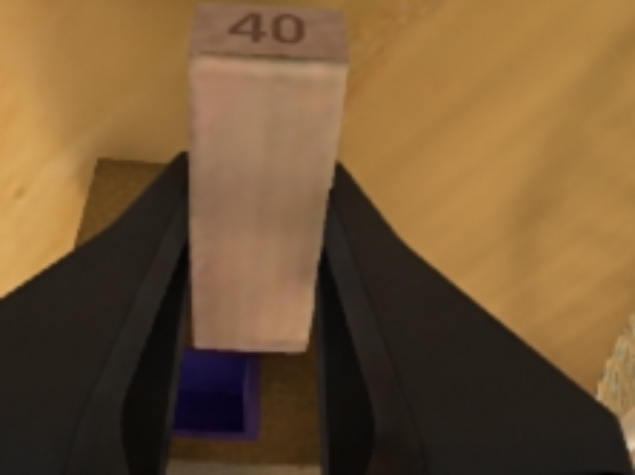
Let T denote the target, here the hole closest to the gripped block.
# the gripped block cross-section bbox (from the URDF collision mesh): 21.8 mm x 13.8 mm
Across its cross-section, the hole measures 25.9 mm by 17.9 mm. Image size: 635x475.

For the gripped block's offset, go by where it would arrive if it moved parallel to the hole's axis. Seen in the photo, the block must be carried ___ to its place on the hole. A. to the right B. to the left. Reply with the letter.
B
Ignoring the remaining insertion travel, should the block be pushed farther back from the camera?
No.
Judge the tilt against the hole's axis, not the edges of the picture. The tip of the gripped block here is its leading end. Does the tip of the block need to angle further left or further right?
Further left
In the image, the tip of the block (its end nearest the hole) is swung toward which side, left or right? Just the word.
right
